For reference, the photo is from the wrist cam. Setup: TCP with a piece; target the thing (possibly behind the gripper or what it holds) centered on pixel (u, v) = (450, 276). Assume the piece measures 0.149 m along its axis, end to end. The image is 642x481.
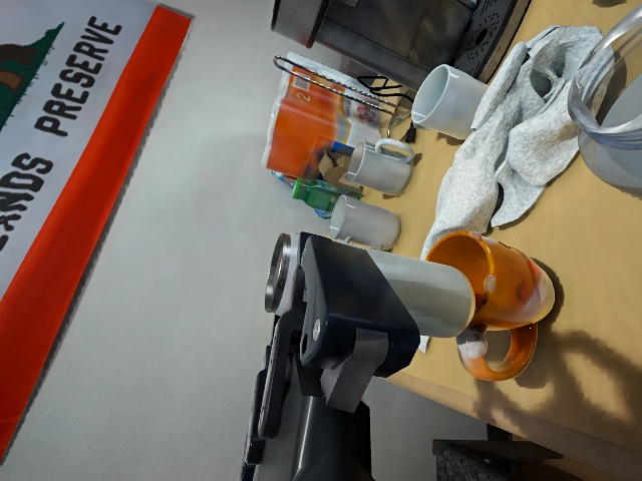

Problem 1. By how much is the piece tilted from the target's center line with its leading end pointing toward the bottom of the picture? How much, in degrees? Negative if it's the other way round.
-1

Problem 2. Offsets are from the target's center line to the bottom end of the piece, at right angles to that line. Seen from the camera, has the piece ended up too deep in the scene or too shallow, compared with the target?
Too shallow

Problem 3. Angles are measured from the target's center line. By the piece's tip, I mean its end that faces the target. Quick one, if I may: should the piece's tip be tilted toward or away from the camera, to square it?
Toward

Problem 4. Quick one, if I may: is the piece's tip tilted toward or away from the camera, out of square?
Away
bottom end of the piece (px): [452, 302]
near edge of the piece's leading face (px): [476, 309]
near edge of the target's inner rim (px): [488, 282]
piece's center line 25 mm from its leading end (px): [427, 297]
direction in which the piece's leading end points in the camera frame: [0.94, 0.20, 0.28]
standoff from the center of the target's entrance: 11.1 mm
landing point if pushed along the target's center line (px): [462, 304]
